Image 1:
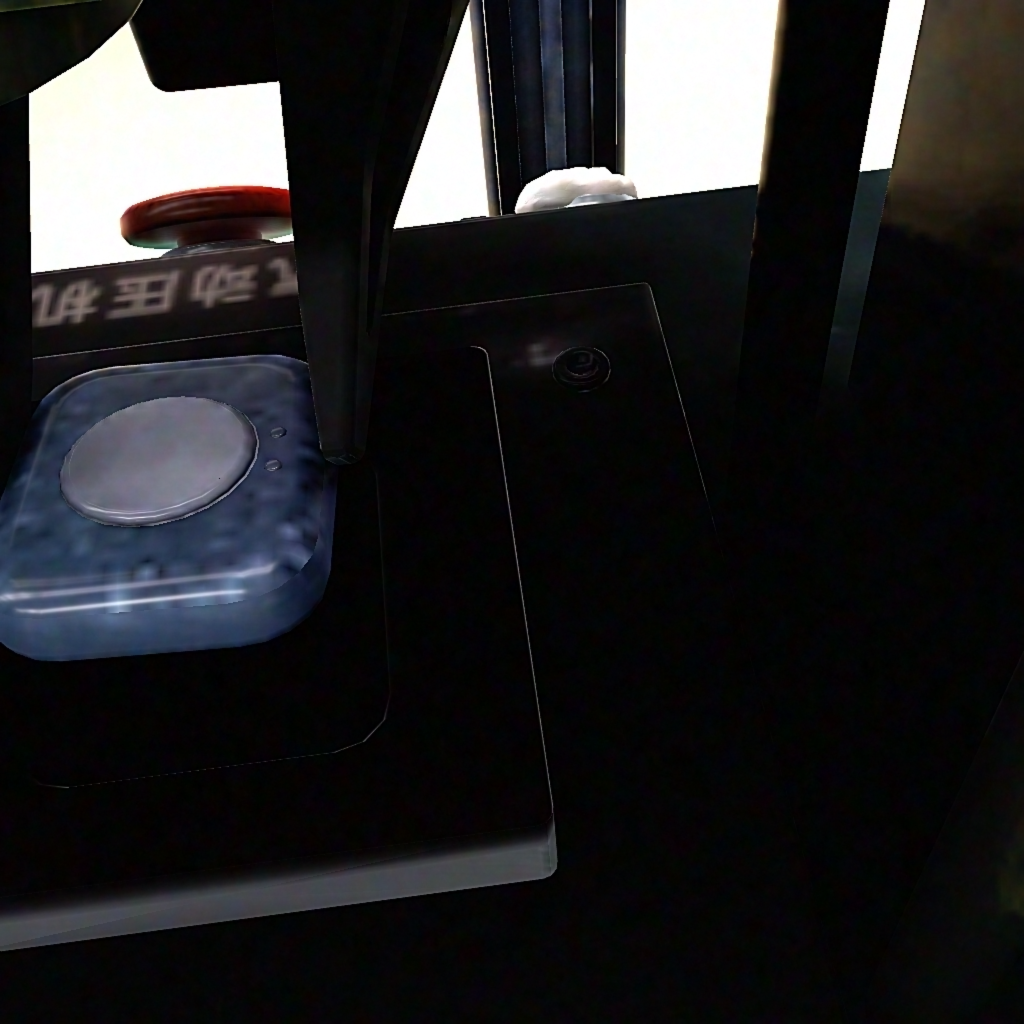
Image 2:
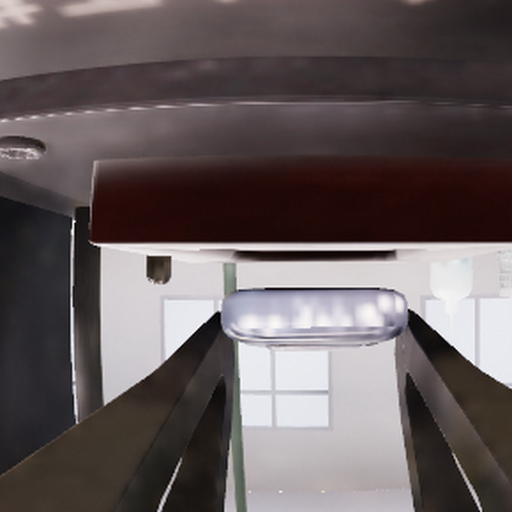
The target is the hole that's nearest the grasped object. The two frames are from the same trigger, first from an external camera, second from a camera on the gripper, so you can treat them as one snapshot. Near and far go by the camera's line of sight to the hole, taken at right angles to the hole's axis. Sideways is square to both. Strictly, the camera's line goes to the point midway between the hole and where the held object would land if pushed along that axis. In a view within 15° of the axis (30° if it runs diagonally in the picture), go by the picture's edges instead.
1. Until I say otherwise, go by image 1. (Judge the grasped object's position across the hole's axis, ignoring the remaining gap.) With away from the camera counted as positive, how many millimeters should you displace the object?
-2 mm
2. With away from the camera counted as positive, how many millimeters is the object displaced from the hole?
2 mm
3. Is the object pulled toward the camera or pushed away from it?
pushed
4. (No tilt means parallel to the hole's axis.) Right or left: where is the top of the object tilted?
right
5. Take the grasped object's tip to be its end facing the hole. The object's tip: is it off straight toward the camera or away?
Toward, by 8°.
